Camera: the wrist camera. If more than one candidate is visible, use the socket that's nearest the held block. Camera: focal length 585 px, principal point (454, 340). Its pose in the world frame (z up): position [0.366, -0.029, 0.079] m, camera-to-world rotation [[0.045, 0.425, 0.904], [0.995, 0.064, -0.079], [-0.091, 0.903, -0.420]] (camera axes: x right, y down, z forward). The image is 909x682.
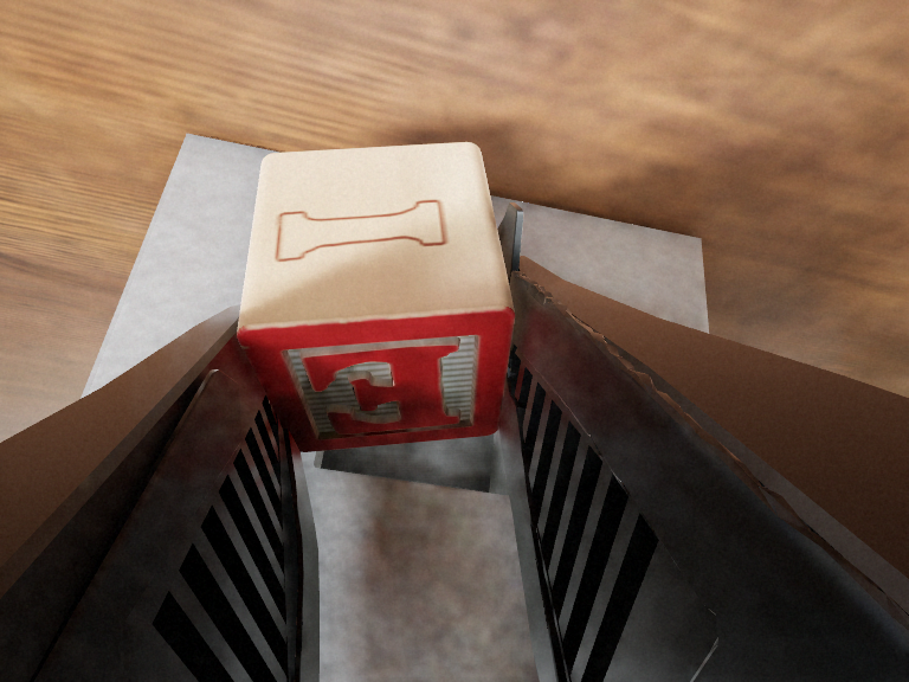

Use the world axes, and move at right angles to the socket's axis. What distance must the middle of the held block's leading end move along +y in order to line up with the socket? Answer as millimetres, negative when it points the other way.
6
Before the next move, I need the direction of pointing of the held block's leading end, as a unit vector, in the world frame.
[0.98, -0.03, 0.19]
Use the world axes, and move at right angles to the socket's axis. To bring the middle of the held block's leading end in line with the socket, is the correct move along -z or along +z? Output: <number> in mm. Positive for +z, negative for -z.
1
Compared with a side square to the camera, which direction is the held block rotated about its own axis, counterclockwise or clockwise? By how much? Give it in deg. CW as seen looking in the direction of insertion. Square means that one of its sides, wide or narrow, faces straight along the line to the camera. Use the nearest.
4° clockwise
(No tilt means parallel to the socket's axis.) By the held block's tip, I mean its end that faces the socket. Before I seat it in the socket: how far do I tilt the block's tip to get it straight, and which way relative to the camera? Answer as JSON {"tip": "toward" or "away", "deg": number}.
{"tip": "away", "deg": 10}
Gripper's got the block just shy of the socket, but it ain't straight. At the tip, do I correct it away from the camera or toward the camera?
Away
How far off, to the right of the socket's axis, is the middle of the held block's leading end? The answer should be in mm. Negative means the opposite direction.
-7
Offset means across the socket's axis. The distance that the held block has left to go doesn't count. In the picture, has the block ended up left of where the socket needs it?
Yes
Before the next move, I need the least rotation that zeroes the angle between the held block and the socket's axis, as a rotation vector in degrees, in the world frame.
[2, 11, -11]
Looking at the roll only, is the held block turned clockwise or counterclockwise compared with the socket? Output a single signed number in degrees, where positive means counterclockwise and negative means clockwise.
11
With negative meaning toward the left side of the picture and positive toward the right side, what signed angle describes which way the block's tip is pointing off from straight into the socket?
+12°
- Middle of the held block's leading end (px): (392, 361)
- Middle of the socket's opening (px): (426, 388)
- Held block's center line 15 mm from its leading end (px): (384, 301)
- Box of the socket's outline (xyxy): [312, 290, 522, 496]
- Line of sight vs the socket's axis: 21°
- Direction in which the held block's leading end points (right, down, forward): [-0.01, 0.59, 0.81]
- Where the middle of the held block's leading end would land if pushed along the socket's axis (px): (390, 374)
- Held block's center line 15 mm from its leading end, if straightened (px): (401, 320)
